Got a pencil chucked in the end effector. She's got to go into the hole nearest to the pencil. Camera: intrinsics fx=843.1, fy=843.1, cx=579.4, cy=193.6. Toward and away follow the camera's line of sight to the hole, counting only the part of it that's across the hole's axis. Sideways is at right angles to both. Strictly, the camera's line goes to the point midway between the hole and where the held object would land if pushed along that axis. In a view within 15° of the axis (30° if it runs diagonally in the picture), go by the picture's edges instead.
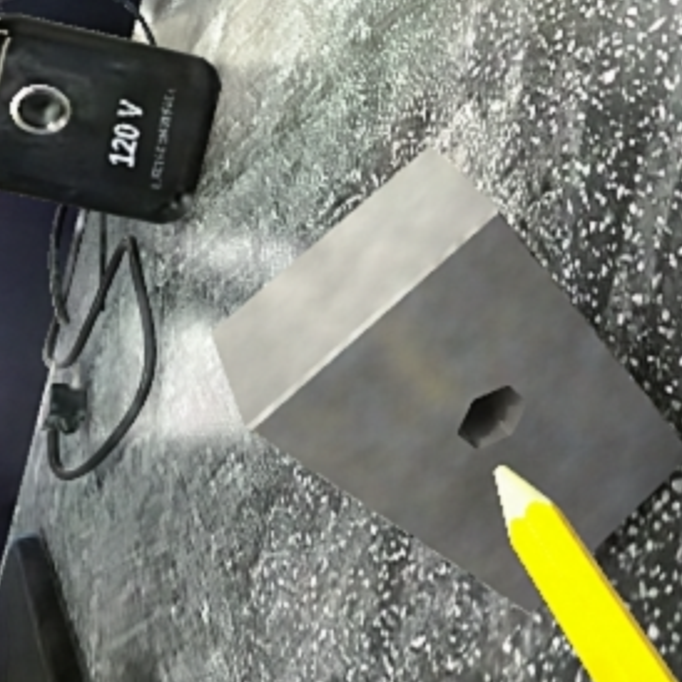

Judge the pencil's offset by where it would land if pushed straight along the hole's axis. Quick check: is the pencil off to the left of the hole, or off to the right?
It's off to the left.
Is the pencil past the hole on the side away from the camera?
Yes
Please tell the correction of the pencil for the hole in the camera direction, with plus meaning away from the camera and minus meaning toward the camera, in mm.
-2.5 mm
